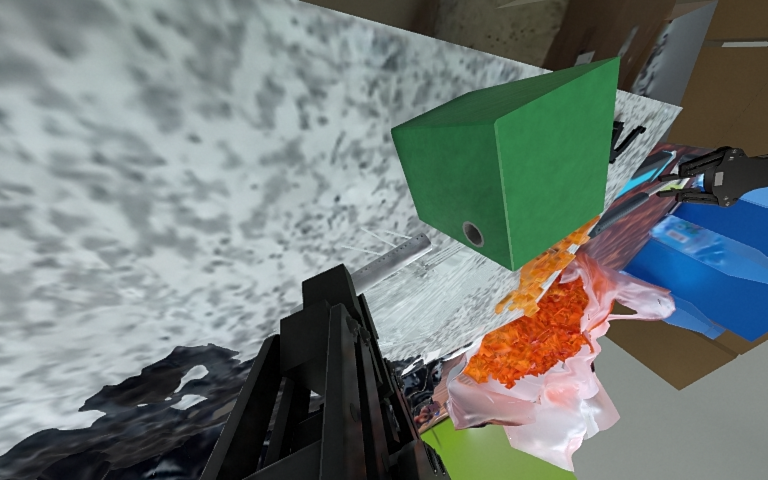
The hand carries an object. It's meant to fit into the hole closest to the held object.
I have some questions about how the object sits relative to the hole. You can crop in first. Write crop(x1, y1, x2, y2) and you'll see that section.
crop(340, 180, 500, 340)
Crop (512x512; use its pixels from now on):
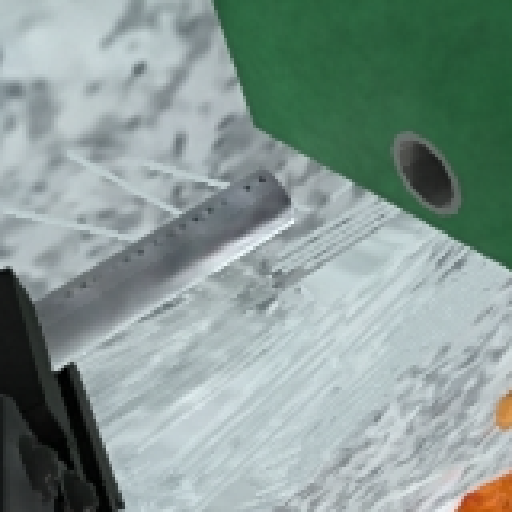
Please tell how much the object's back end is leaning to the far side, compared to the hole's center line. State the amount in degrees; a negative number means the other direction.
0
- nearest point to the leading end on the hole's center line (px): [321, 237]
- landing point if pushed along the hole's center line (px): [373, 137]
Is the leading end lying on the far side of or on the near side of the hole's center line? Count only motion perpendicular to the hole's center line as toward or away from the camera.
far side
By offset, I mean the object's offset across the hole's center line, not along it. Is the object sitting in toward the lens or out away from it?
out
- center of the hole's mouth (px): [425, 174]
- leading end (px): [275, 195]
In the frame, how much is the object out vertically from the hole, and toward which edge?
6.9 mm, toward the top edge
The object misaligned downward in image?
No
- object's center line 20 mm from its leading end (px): [134, 281]
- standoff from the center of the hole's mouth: 14.8 mm
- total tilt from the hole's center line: 1°
